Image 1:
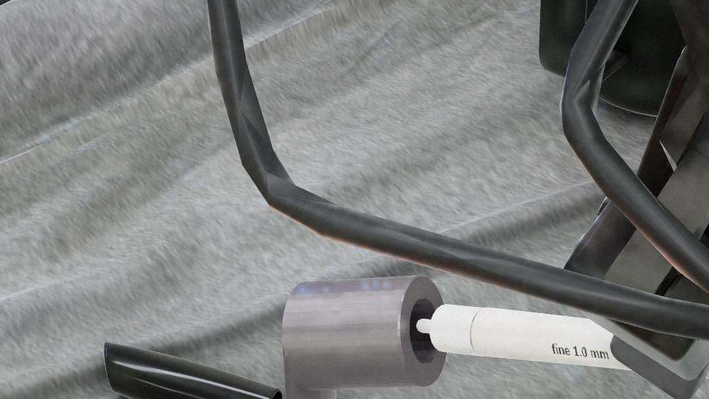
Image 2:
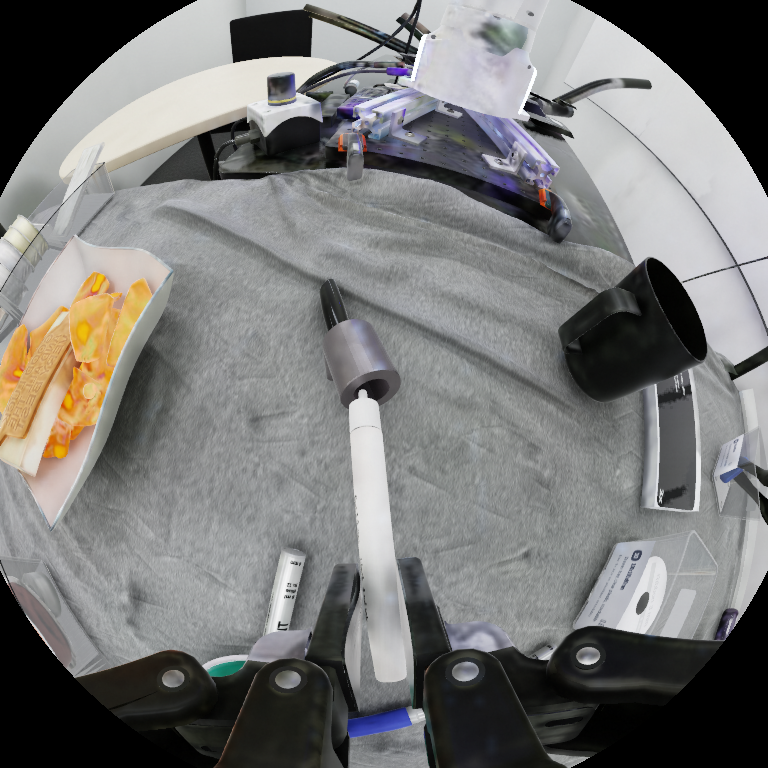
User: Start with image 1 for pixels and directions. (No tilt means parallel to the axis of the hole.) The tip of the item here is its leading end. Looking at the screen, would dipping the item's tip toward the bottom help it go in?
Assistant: Yes

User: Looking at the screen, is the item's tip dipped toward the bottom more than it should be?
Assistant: No

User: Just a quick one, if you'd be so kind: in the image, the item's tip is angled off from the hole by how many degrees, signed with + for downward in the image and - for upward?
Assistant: -6.6°

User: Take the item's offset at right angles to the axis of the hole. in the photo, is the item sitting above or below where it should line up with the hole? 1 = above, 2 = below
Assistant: 1

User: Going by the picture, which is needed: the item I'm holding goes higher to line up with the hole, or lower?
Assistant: lower

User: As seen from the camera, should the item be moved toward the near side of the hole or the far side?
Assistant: far

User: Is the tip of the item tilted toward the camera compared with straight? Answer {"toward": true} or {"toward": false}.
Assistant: {"toward": false}

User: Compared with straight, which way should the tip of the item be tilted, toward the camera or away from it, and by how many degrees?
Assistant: Toward the camera, 14.1°
